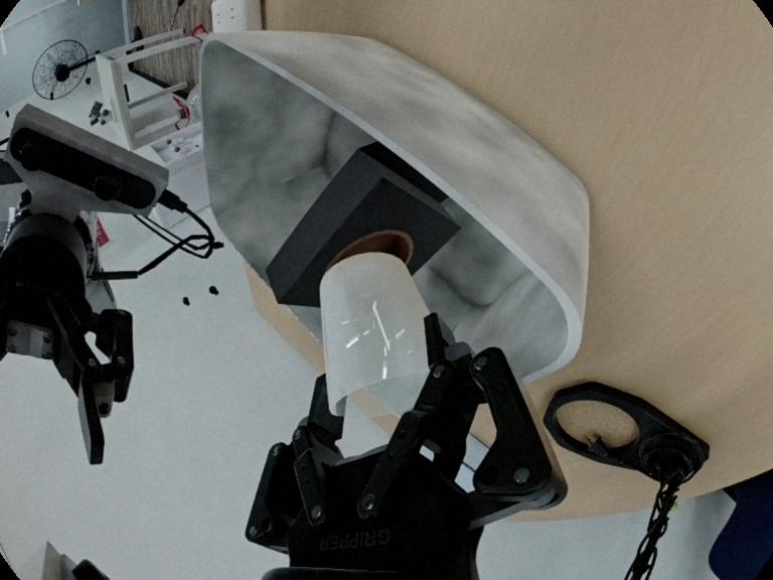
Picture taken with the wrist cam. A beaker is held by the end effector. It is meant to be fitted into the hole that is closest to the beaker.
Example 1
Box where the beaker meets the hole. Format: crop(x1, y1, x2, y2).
crop(230, 200, 480, 450)
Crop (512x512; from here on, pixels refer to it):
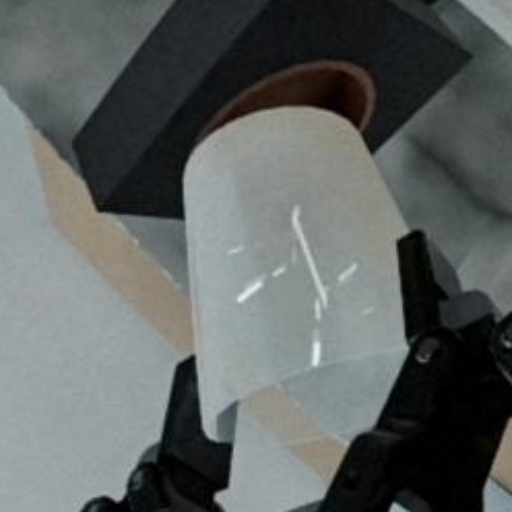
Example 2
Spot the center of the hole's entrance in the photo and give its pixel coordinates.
(284, 139)
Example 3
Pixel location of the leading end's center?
(274, 170)
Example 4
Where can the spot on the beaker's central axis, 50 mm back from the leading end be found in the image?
(312, 306)
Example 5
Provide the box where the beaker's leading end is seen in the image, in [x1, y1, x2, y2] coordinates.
[183, 106, 363, 222]
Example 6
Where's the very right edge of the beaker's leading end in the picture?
(361, 136)
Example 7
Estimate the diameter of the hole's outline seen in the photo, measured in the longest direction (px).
192 px
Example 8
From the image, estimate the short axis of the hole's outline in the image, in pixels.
101 px
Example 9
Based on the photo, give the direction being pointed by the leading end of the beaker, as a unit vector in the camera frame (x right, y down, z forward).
[-0.25, -0.79, 0.56]
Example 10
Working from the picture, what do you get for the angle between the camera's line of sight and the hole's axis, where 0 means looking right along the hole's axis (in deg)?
58.5 degrees
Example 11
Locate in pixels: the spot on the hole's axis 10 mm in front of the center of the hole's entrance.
(298, 161)
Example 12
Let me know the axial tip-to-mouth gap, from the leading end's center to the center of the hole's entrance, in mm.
9 mm
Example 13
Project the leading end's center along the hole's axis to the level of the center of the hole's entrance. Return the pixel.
(262, 149)
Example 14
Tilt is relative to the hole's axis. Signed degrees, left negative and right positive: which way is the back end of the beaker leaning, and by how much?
-12.2°
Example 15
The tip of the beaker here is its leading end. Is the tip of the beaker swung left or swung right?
It's swung right.
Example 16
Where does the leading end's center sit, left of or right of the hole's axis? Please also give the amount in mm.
Left, 8 mm
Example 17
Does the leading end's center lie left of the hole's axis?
Yes
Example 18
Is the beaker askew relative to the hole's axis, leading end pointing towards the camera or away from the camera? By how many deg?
Away, 7.8 degrees
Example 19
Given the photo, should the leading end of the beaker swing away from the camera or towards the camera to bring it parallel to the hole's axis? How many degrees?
Towards, 7.8 degrees
